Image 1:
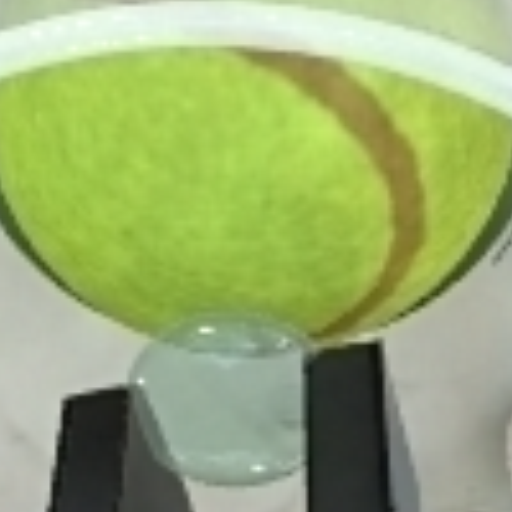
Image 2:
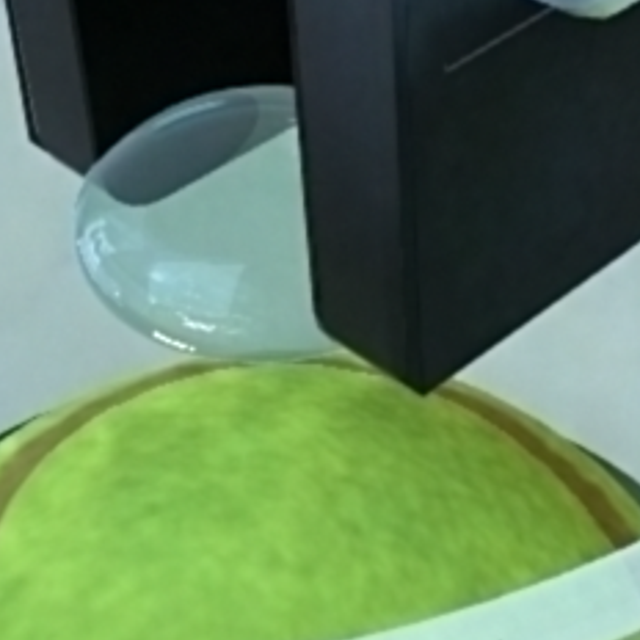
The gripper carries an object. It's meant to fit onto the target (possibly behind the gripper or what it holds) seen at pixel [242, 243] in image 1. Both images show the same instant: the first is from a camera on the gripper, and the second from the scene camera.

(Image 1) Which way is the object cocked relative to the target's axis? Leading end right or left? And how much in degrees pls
left, 1°
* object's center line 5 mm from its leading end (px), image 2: (265, 192)
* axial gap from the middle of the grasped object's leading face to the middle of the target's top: 18 mm
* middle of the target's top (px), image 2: (243, 497)
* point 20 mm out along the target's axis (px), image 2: (201, 253)
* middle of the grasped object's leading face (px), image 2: (272, 261)
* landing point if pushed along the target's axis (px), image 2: (302, 474)
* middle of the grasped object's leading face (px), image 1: (233, 381)
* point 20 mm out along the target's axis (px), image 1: (235, 365)
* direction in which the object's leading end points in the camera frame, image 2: [-0.11, 0.70, 0.70]
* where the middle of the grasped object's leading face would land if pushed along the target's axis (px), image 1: (239, 273)

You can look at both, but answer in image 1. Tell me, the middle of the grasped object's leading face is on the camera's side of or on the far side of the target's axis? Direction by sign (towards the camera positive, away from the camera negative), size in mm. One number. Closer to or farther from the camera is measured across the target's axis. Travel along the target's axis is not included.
-4
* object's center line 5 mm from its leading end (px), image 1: (232, 416)
